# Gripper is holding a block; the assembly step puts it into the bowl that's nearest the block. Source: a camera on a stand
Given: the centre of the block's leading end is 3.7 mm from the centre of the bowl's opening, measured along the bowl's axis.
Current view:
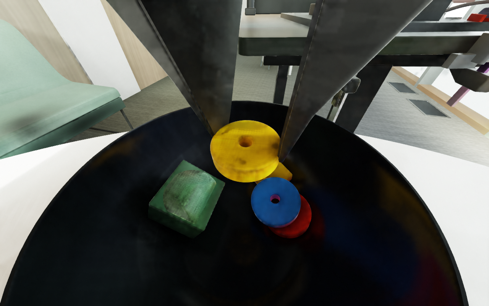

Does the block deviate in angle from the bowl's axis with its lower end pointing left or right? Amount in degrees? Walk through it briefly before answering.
Lower end at [246, 154]
10 mm back along its center line: [245, 141]
If it were straight, that would be at [246, 140]
The difference has a component of 0.6 px left
At about 1.96 px/mm, that's 0.6 / 1.96 = 0.3 mm
Its upper end leans asin(0.3 / 10) = 2° that way, so its lower end points right
Answer: right, 2°
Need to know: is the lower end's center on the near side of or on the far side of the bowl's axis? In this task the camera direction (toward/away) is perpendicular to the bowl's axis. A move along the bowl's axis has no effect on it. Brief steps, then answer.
Lower end at [246, 154], bowl at [239, 171]
Gap along the axis ≈ 3.7 mm
Pushed straight in, it lands at [246, 159]
Its miss has a component of 12.4 px to the far side
Scale that way ≈ 1.35 px/mm
Offset = 12.4 / 1.35 = 9.2 mm
Answer: far side
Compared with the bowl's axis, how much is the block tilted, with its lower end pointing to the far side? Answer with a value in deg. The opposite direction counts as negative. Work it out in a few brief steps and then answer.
Lower end at [246, 154]
10 mm back along its center line: [245, 141]
If it were straight, that would be at [246, 140]
The difference has a component of 1.3 px to the near side
At about 1.24 px/mm, that's 1.3 / 1.24 = 1.0 mm
Its upper end leans asin(1.0 / 10) = 6° that way, so its lower end points to the far side
Answer: 6
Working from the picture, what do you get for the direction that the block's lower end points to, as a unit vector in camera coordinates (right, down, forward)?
[0.03, 0.65, 0.76]
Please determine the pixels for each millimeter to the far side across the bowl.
1.5
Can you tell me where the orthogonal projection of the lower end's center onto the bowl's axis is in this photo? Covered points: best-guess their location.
[239, 167]
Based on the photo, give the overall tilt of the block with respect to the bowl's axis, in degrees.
6°
